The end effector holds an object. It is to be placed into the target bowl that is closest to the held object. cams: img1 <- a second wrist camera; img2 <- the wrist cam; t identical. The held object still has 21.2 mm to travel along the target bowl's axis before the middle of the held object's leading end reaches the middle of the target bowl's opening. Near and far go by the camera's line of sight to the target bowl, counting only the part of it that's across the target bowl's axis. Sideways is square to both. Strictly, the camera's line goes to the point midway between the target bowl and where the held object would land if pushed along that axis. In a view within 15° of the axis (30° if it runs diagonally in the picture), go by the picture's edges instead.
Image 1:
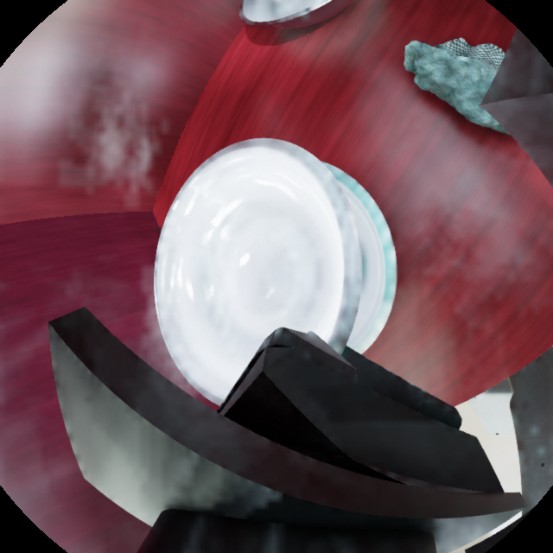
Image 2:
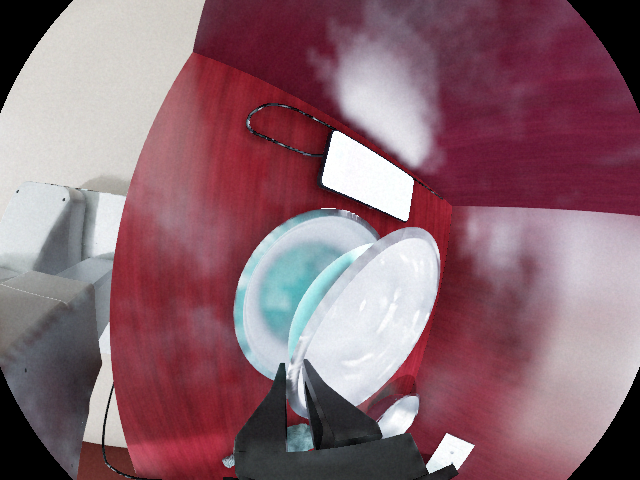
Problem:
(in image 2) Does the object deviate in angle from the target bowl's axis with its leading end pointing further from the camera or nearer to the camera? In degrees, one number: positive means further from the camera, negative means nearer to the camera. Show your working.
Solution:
If it were straight, the object would be seen about 45° from end-on
It's seen about 55° from end-on
Its back end leans 55 - 45 = 10° further from the camera, so its leading end points nearer to the camera
=> -10

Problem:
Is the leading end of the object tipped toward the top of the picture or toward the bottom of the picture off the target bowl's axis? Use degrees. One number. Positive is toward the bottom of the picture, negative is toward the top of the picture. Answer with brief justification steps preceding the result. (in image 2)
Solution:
Leading end at [344, 310]
30 mm back along its center line: [368, 327]
If it were straight, that would be at [367, 322]
The difference has a component of 3.9 px toward the bottom of the picture
At about 1.21 px/mm, that's 3.9 / 1.21 = 3.2 mm
Its back end leans asin(3.2 / 30) = 6° that way, so its leading end points toward the top of the picture
=> -6

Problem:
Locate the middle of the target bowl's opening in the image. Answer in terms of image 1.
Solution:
[280, 270]

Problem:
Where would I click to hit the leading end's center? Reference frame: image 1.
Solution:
[262, 275]

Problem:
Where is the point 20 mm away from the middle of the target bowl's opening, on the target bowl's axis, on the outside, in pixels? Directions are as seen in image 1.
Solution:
[265, 274]

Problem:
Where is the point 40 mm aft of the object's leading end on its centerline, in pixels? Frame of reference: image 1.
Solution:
[224, 272]

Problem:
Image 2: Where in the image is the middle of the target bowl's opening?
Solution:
[330, 305]

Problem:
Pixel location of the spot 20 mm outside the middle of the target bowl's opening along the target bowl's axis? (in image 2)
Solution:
[343, 312]

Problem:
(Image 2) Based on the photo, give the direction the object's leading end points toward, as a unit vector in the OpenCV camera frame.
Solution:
[-0.61, -0.27, 0.75]

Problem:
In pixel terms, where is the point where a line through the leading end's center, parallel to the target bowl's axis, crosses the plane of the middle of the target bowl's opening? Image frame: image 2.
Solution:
[330, 304]

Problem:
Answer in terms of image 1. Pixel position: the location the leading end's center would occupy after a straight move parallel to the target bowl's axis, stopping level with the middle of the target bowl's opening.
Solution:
[279, 271]

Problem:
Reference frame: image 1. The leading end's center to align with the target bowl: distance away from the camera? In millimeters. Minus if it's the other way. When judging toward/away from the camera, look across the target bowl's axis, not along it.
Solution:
-1.8
